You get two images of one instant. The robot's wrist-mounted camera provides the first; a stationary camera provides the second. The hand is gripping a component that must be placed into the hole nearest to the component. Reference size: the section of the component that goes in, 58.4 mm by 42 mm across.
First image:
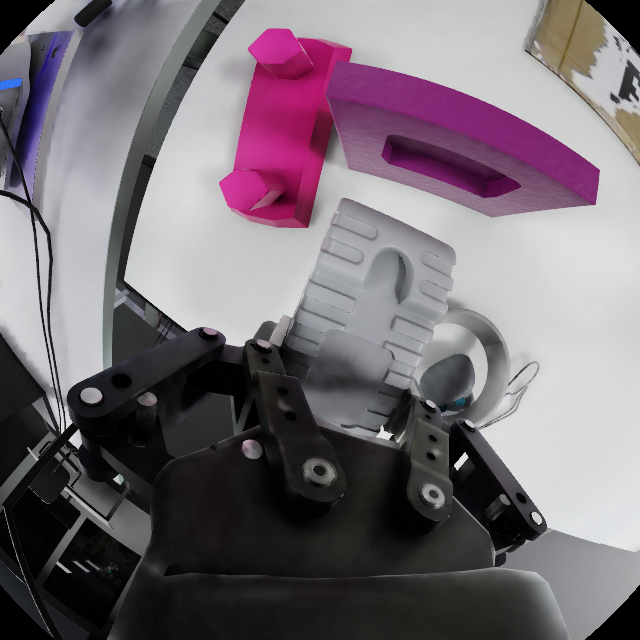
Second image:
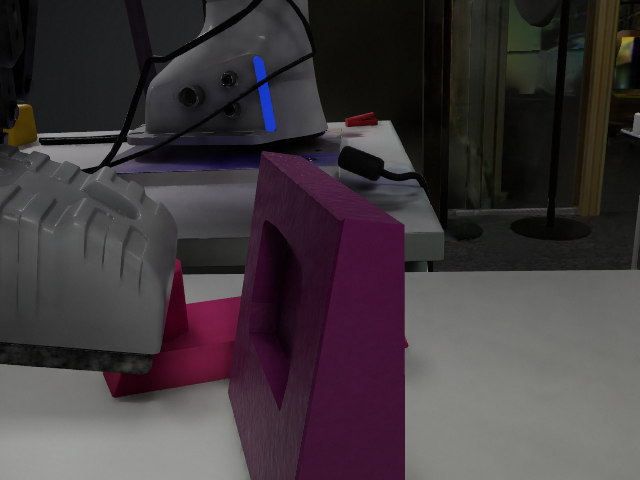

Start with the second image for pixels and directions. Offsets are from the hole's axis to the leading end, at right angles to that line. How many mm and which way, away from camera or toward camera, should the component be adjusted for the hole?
15 mm toward the camera.
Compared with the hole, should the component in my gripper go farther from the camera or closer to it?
It should go closer to the camera.
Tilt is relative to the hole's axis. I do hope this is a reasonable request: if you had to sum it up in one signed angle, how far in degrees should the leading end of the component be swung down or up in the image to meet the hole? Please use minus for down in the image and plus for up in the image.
+2°
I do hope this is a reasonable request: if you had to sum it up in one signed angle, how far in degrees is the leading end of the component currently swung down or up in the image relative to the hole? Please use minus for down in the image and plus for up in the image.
-2°
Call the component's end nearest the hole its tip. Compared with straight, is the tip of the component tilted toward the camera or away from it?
The tip is tilted 6° toward the camera.
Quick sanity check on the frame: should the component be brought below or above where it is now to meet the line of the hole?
Below
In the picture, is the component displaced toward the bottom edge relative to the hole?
No
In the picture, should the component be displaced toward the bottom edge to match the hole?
Yes
